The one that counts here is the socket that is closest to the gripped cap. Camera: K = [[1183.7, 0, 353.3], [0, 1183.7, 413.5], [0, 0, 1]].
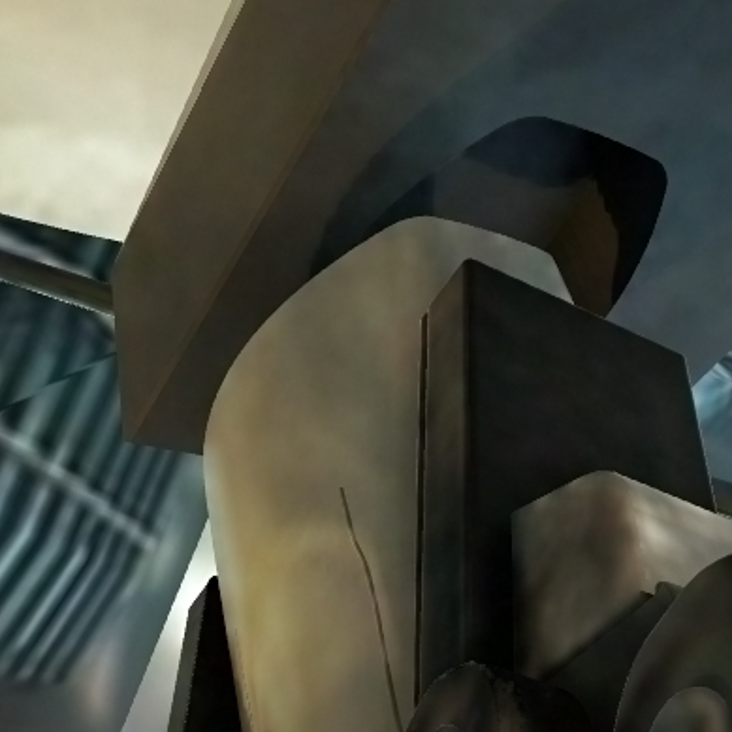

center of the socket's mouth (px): (470, 304)
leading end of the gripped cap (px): (369, 388)
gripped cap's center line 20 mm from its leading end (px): (411, 554)
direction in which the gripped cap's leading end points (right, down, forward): [-0.18, -0.77, 0.61]
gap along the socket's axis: 0.0100 m
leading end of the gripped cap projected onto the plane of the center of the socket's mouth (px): (351, 317)
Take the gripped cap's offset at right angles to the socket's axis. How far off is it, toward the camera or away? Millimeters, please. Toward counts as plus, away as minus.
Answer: +3.4 mm
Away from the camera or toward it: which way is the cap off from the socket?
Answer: toward
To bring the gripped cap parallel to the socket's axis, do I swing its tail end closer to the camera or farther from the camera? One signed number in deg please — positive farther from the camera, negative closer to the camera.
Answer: -1
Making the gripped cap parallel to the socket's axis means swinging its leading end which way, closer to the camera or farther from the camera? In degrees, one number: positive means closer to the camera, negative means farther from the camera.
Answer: -1
